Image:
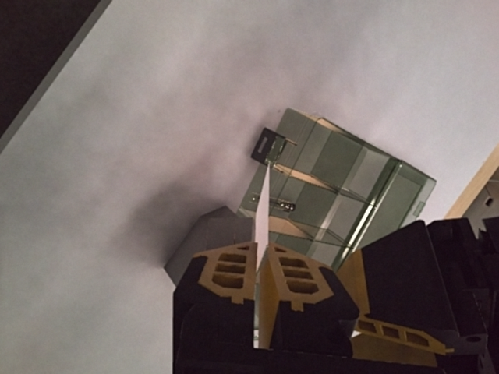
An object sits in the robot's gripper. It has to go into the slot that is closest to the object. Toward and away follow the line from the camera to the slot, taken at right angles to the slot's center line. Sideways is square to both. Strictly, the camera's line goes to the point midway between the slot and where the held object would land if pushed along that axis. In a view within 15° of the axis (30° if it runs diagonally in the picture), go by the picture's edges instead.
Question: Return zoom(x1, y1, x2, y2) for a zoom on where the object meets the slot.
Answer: zoom(160, 160, 320, 320)
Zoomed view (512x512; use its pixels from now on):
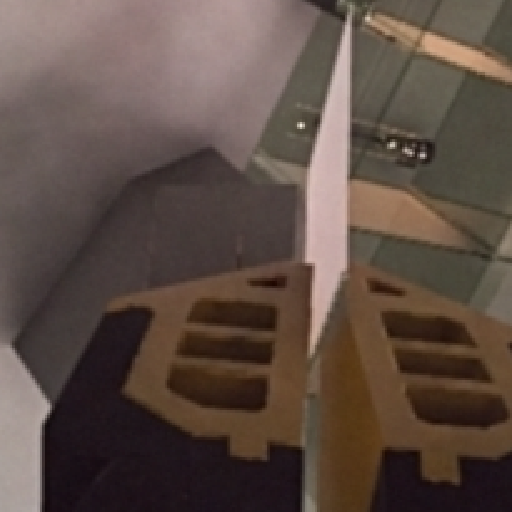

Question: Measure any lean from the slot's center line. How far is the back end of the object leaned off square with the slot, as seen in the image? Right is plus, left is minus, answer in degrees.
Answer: 10°

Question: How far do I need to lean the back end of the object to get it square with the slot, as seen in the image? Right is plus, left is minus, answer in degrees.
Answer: -10°

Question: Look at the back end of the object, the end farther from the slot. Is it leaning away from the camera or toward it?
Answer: Toward it

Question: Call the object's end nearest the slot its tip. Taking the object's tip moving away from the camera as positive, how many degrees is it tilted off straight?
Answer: 7°

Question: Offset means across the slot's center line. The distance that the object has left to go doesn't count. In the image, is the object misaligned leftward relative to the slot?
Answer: No

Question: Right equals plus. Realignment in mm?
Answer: -14.9 mm

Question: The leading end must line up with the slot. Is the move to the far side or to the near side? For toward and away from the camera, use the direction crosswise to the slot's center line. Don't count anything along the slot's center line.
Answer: Far side
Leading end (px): (306, 278)
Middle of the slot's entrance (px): (240, 328)
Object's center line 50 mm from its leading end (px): (340, 165)
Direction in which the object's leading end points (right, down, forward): [-0.08, 0.45, 0.89]
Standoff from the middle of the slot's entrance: 30.4 mm
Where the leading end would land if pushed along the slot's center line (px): (324, 334)
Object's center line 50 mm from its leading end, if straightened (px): (264, 149)
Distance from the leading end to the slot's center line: 17.0 mm
